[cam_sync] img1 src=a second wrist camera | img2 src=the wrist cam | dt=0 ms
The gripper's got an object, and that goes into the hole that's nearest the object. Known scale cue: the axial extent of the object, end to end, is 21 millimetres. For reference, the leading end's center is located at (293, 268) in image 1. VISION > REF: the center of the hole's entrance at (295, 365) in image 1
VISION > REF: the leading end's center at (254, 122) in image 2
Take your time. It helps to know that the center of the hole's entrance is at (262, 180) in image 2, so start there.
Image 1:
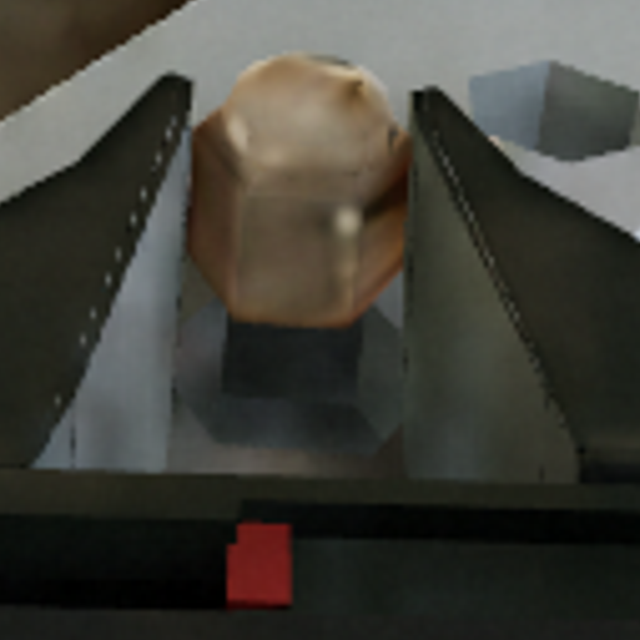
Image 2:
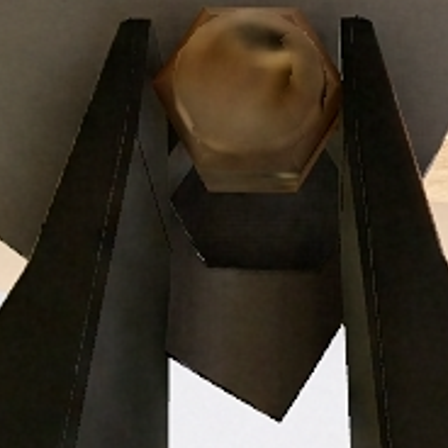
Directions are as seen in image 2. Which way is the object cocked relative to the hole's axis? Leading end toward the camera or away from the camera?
Away
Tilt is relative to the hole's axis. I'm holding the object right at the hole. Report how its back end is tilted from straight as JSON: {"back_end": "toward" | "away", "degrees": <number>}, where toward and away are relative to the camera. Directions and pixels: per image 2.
{"back_end": "toward", "degrees": 5}
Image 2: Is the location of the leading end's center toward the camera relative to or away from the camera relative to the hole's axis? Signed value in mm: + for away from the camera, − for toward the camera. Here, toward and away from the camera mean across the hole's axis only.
5.3
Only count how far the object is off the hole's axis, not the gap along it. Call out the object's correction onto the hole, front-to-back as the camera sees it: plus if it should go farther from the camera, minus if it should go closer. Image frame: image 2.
-5.3 mm
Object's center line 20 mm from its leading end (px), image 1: (311, 82)
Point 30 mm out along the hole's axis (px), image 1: (323, 65)
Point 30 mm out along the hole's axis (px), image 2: (252, 91)
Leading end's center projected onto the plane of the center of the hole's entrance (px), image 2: (256, 139)
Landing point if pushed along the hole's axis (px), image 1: (288, 328)
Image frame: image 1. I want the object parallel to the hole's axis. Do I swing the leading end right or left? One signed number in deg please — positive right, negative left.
0
